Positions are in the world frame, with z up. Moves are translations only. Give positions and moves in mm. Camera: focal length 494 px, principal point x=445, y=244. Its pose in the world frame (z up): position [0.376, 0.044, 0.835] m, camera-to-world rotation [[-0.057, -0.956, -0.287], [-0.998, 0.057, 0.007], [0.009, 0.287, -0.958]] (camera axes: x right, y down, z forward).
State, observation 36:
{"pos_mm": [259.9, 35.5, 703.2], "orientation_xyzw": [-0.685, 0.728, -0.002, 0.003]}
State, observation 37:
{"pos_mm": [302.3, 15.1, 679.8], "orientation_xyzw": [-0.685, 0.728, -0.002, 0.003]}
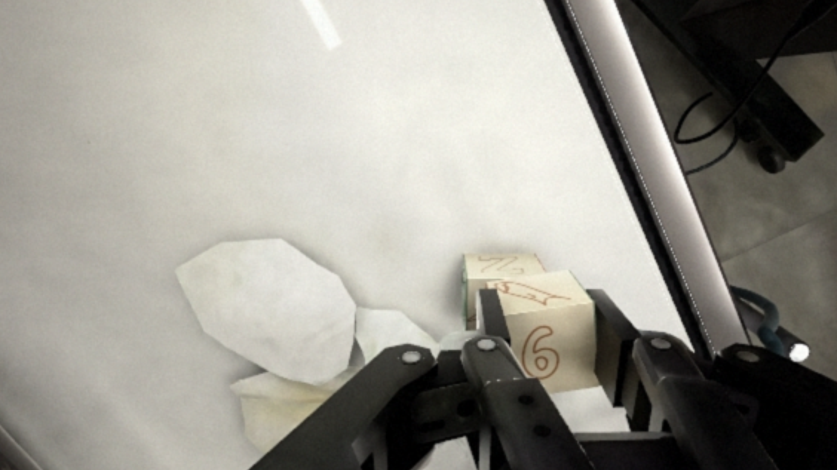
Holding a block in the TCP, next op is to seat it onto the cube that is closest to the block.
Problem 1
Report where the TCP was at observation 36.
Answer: [259.9, 35.5, 703.2]
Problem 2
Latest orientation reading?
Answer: [-0.685, 0.728, -0.002, 0.003]
